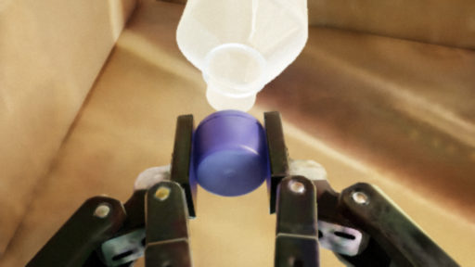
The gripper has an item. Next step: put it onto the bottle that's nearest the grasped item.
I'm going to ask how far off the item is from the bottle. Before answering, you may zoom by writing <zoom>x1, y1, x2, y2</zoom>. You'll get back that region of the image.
<zoom>150, 60, 320, 230</zoom>
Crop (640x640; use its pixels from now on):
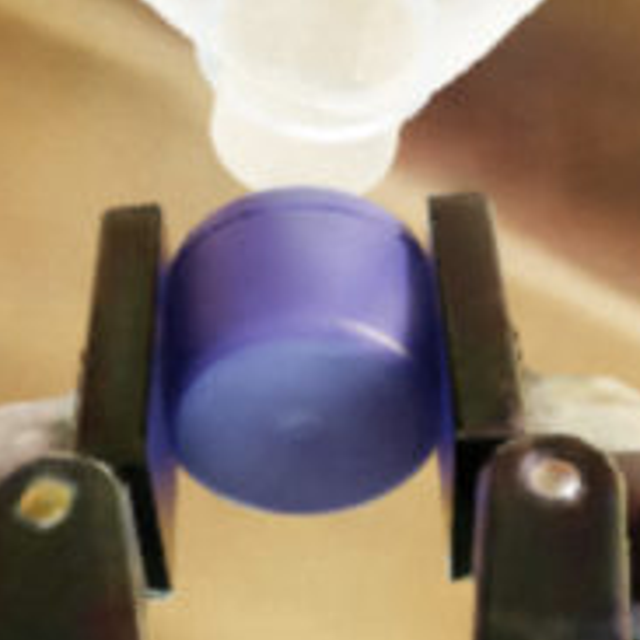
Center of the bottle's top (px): (303, 138)
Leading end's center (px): (300, 286)
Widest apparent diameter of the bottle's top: 186 px
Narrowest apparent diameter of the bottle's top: 138 px
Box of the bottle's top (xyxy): [212, 65, 395, 205]
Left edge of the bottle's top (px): (210, 123)
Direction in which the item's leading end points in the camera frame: [-0.03, -0.65, 0.76]
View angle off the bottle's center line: 42 degrees
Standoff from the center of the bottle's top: 26.6 mm
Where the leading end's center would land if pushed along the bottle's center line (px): (324, 127)
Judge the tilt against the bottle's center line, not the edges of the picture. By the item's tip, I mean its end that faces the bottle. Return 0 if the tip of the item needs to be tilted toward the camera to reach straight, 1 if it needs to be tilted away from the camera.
0
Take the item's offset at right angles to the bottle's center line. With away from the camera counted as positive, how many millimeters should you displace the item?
2.2 mm
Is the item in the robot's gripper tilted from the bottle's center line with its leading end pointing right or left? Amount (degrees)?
Left, 6 degrees
